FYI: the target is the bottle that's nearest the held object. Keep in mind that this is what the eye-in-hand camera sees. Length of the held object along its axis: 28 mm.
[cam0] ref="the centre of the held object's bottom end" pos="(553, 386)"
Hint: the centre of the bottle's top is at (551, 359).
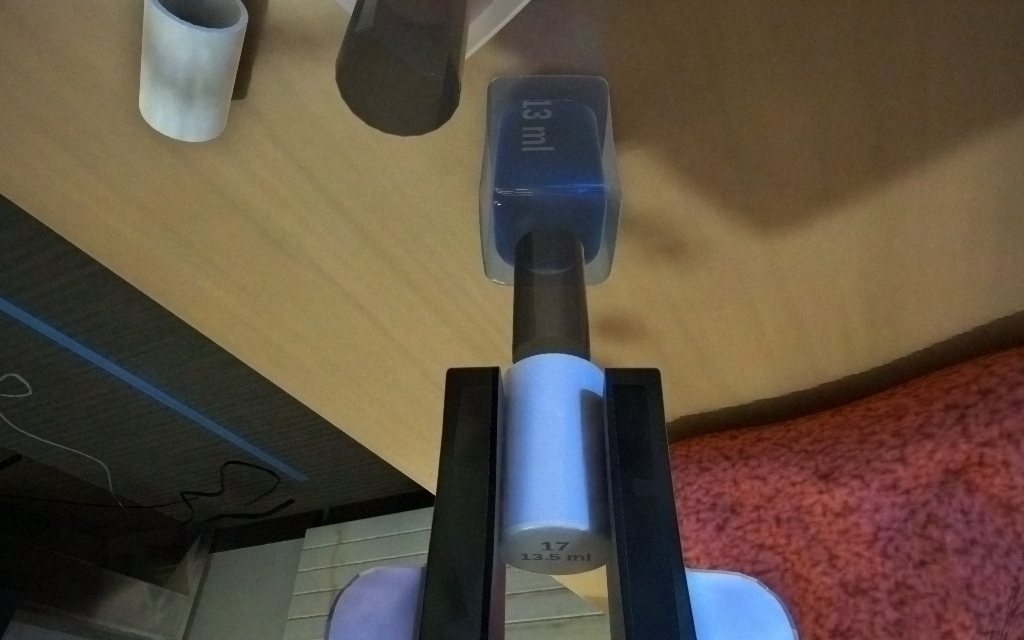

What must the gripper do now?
Tilt the held object's back end 5° farther from the camera, pivoting on its leading end. Then guide it straight on.
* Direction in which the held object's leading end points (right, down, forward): [0.03, -0.73, 0.69]
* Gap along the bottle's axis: 5.6 mm
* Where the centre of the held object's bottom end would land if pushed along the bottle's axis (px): (552, 358)
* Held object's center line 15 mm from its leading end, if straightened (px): (555, 473)
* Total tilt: 5°
